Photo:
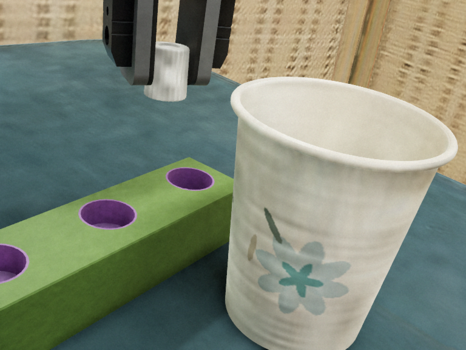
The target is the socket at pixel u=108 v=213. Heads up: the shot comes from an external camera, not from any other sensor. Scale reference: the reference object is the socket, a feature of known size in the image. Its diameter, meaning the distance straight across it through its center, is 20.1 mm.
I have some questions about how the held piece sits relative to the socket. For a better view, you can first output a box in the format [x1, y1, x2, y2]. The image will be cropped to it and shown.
[0, 10, 290, 300]
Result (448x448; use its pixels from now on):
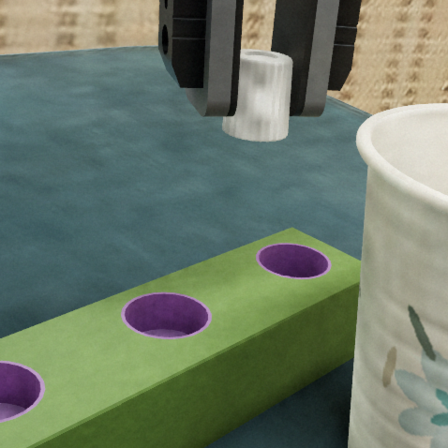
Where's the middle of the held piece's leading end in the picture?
[254, 132]
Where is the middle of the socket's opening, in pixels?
[166, 314]
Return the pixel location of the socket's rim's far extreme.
[170, 294]
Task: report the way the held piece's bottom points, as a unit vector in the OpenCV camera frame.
[-0.13, 0.91, 0.39]
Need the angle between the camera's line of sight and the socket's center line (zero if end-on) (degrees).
58 degrees
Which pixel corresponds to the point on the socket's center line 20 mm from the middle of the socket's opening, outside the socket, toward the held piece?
[171, 242]
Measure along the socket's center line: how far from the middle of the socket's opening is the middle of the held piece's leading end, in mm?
47.4 mm
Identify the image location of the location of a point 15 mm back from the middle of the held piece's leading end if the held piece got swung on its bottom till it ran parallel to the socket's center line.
[261, 69]
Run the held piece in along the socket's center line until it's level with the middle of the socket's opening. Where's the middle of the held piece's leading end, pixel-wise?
[235, 307]
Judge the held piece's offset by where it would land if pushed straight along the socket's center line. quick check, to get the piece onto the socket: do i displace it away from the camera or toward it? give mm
toward the camera, 5.8 mm
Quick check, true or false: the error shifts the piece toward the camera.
False
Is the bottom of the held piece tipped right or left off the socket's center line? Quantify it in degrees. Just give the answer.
Right, 1 degree
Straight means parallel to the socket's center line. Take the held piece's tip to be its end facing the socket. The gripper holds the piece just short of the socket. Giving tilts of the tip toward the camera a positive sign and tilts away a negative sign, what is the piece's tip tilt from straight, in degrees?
+4°
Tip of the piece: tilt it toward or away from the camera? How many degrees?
Away, 4°
